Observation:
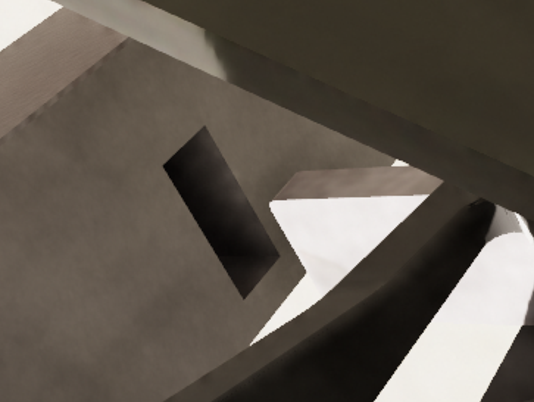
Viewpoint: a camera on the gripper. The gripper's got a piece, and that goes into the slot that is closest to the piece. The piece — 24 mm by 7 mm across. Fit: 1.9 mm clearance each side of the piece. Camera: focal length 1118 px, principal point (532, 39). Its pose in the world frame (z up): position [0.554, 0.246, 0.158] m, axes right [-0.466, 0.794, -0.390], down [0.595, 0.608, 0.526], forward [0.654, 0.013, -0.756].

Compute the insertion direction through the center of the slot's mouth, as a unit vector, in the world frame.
[0.80, -0.61, 0.00]
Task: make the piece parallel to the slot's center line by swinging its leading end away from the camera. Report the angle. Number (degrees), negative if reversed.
-0.7
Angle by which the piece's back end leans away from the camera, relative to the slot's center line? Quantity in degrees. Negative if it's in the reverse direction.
-0.7
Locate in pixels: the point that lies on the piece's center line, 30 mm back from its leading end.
(469, 245)
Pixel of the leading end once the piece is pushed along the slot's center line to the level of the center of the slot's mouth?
(234, 247)
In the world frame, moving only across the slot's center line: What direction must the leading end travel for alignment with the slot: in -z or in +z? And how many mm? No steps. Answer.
-z, 1.6 mm
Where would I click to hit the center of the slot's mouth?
(224, 213)
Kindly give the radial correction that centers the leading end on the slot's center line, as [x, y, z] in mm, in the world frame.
[-3.5, -4.6, -1.6]
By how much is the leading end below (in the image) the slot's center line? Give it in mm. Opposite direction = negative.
5.5
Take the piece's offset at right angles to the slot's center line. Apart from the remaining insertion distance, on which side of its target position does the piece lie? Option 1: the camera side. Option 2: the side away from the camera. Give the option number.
2
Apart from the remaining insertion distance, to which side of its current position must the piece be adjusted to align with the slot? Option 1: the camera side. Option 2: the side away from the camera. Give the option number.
1
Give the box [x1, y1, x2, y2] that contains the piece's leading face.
[265, 172, 356, 318]
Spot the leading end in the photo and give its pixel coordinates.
(313, 246)
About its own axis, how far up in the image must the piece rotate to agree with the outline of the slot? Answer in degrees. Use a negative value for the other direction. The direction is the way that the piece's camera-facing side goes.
0.6
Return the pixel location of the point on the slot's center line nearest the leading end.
(302, 210)
